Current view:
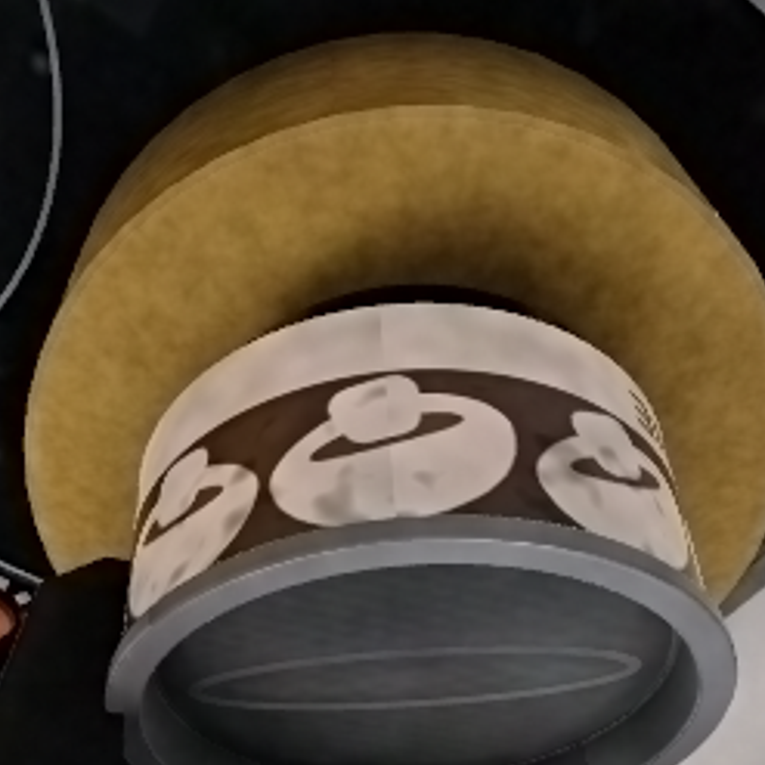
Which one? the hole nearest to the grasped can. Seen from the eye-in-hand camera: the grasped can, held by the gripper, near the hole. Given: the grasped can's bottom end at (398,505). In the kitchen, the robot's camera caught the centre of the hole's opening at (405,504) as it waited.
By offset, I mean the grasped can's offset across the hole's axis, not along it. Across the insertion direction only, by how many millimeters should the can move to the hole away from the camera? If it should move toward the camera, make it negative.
+10.2 mm

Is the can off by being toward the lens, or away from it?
Toward the lens, 10.2 mm.

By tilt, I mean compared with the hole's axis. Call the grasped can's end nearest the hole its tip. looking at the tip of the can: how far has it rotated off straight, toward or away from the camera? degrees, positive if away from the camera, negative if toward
-14.1°

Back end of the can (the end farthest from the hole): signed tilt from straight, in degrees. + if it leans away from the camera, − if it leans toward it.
14.1°

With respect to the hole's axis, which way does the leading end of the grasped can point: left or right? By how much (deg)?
Right, 1.2°

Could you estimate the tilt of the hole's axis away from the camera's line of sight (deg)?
36.4°

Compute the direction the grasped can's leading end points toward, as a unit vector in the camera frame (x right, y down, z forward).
[-0.01, -0.82, 0.57]

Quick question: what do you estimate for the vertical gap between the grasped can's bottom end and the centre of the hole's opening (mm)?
13.8 mm

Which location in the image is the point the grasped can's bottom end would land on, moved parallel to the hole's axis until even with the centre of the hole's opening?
(391,444)
